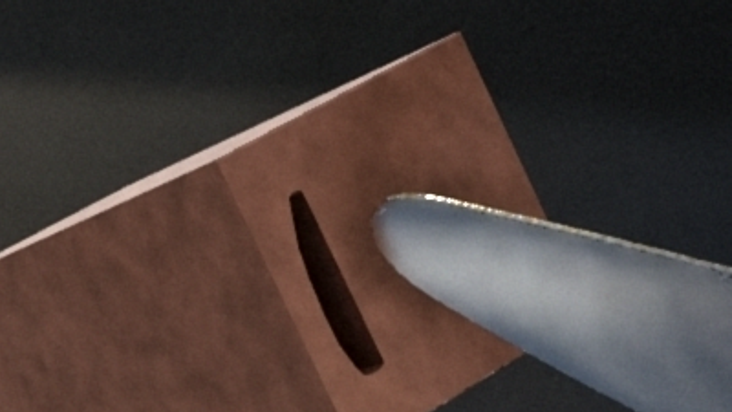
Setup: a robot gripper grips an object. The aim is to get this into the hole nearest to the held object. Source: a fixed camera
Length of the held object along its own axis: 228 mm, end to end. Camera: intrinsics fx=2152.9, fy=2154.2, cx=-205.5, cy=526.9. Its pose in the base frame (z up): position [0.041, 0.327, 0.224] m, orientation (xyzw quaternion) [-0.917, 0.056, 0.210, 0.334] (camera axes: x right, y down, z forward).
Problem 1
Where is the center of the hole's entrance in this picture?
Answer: x=329, y=285
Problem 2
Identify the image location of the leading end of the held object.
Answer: x=372, y=221
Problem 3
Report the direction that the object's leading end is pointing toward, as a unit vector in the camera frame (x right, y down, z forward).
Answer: [-0.49, -0.40, 0.77]
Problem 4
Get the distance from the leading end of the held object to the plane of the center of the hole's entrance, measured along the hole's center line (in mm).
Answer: 7.5
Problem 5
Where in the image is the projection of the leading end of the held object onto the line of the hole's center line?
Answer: x=381, y=268
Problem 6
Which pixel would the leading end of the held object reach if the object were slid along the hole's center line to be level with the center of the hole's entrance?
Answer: x=320, y=240
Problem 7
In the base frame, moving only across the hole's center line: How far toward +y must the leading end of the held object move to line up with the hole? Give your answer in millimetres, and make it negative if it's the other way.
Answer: -3.3
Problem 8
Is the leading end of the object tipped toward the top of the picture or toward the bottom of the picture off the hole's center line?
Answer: Up
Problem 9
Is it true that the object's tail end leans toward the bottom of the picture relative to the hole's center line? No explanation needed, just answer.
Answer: Yes
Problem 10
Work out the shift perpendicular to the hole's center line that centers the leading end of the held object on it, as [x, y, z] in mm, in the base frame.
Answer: [-0.3, -3.3, -2.7]
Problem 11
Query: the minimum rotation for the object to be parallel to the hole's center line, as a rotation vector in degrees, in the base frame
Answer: [-22, -16, 15]
